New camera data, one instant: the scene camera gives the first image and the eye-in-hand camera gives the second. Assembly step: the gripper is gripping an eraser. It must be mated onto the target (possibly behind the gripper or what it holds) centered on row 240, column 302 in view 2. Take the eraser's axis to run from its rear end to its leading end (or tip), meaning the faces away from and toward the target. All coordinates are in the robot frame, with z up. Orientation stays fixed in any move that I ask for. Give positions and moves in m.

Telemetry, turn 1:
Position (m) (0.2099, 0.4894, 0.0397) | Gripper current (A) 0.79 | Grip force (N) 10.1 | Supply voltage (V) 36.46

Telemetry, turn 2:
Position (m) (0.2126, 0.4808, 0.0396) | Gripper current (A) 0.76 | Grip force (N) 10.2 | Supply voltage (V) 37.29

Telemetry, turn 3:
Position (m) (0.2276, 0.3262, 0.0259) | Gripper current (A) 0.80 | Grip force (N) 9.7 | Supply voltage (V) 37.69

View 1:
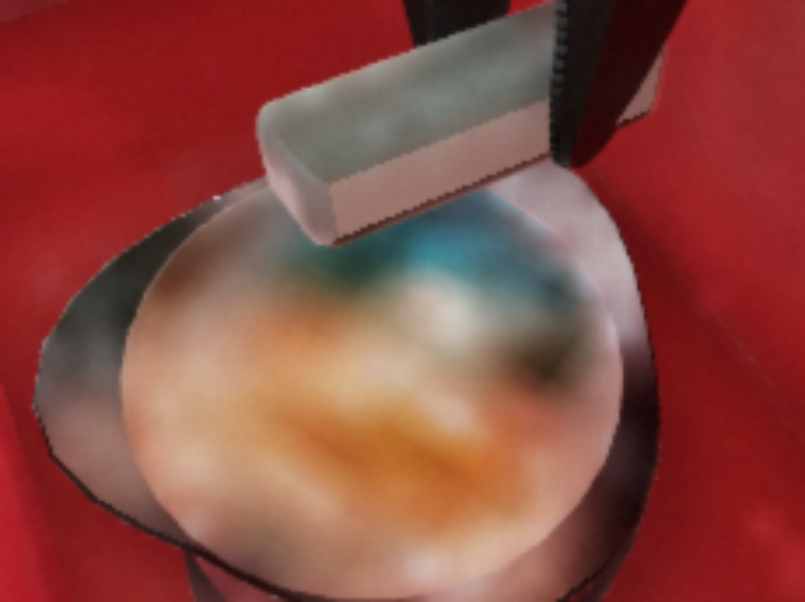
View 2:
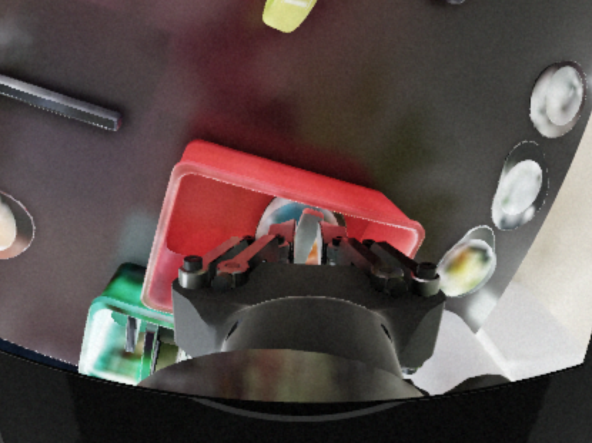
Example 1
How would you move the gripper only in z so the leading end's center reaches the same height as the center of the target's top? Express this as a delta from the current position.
(0.0000, 0.0000, -0.0149)
